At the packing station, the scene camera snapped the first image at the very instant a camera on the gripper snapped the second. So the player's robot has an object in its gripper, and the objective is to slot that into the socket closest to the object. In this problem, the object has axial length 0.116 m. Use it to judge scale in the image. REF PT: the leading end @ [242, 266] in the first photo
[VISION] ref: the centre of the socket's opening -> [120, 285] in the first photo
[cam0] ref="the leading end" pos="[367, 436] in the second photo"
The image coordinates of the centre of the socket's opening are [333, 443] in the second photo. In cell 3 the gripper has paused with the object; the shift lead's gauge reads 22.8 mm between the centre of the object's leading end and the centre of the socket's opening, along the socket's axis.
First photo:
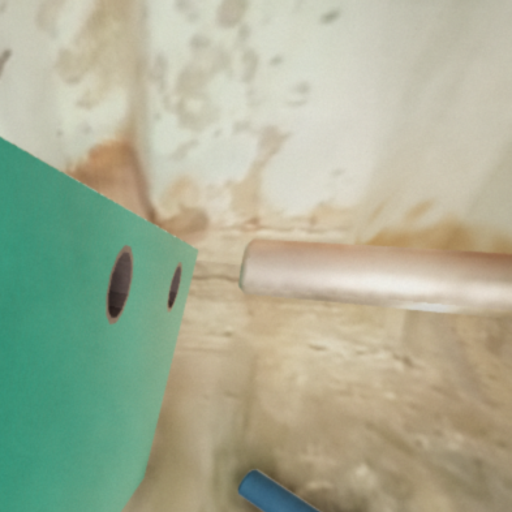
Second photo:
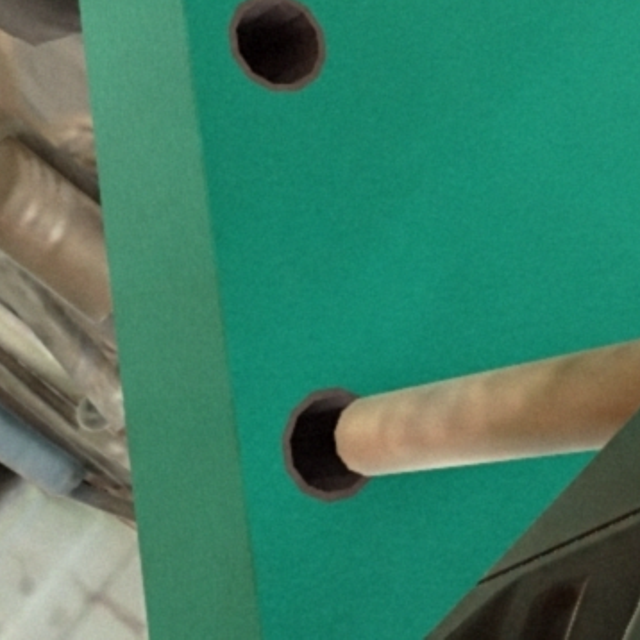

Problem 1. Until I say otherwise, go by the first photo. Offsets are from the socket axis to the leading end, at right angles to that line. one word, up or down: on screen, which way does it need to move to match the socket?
down
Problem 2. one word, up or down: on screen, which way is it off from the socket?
up
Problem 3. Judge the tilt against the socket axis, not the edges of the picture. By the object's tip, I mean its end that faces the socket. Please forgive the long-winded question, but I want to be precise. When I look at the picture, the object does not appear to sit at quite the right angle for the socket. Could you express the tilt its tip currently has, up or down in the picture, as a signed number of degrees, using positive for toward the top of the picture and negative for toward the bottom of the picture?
-6°
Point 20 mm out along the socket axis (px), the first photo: [216, 305]
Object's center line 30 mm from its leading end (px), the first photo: [425, 280]
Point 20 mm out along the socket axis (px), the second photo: [408, 430]
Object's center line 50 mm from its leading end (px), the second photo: [576, 401]
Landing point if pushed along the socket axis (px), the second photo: [282, 451]
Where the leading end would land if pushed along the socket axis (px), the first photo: [128, 245]
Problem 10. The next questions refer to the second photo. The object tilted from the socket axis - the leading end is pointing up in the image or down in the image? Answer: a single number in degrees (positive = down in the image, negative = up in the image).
0
